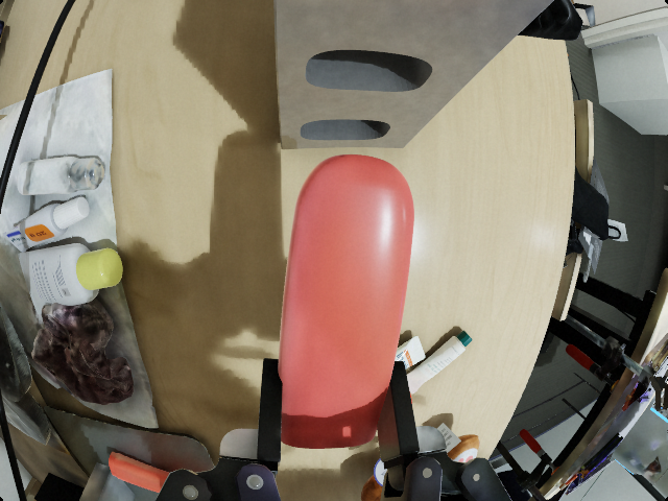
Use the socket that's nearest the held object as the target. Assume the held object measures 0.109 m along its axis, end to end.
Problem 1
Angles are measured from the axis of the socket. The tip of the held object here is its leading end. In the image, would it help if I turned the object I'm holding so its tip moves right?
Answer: No

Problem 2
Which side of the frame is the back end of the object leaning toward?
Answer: Left

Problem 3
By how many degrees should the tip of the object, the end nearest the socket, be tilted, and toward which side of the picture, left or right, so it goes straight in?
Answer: 13° to the left

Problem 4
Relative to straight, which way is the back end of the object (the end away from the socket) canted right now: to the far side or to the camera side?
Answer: Far side

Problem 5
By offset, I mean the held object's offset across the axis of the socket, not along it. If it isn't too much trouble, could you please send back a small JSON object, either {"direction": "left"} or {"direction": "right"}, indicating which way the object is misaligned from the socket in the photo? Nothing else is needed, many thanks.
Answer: {"direction": "left"}
